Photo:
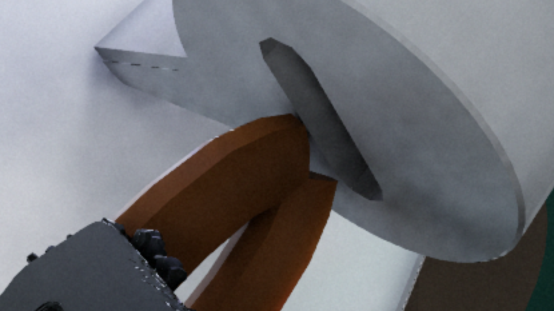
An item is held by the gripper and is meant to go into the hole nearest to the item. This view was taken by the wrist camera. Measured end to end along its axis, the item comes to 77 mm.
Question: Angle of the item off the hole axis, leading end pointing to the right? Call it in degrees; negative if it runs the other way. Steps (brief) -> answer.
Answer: Leading end at [310, 146]
30 mm back along its center line: [194, 280]
If it were straight, that would be at [196, 282]
The difference has a component of 2.8 px to the left
At about 6.41 px/mm, that's 2.8 / 6.41 = 0.4 mm
Its rear end leans asin(0.4 / 30) = 1° that way, so its leading end points to the right
=> 1

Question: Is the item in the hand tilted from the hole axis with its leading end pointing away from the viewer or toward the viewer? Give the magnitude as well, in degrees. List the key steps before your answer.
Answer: Leading end at [310, 146]
30 mm back along its center line: [194, 280]
If it were straight, that would be at [196, 282]
The difference has a component of 0.4 px toward the viewer
At about 0.68 px/mm, that's 0.4 / 0.68 = 0.6 mm
Its rear end leans asin(0.6 / 30) = 1° that way, so its leading end points away from the viewer
=> away, 1°

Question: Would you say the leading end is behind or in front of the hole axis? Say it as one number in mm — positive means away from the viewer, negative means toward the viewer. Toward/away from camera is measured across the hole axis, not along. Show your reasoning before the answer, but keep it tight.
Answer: Leading end at [310, 146], hole at [324, 126]
Gap along the axis ≈ 0.5 mm
Pushed straight in, it lands at [312, 144]
Its miss has a component of 20.8 px away from the viewer
Scale that way ≈ 2.28 px/mm
Offset = 20.8 / 2.28 = 9.1 mm
=> 9.1
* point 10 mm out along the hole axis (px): [286, 172]
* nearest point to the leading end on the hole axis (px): [322, 129]
